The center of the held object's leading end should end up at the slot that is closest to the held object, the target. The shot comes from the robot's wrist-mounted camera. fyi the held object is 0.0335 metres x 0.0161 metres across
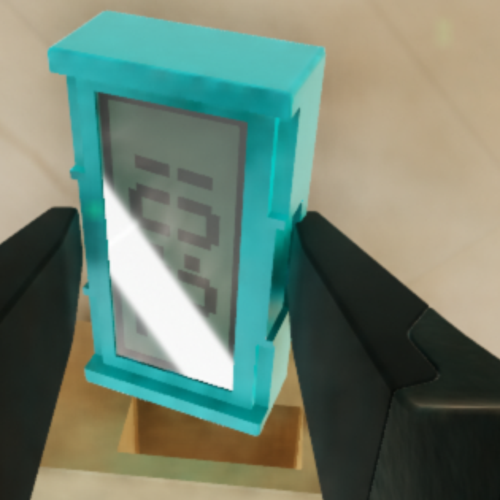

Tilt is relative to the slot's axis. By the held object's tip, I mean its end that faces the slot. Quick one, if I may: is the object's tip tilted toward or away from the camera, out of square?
Away
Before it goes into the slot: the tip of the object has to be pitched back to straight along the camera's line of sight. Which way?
Toward the lens
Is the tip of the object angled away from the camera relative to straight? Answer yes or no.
yes
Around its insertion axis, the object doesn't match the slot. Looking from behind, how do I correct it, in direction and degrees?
Counter-clockwise by 16°
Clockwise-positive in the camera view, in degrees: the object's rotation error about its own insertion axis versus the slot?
16°
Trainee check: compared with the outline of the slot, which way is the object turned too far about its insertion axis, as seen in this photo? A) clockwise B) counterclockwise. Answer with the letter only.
A
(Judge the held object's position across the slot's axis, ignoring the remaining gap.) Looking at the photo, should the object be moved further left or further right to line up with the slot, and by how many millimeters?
Further right, 5.0 mm
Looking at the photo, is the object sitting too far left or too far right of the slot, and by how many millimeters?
Too far left, 5.0 mm
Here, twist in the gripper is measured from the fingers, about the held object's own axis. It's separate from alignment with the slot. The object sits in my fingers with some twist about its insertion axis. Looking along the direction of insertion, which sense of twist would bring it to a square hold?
Counterclockwise
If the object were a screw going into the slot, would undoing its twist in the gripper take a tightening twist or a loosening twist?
It would take a loosening twist of 22 degrees.
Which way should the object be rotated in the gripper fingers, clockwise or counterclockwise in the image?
Counterclockwise
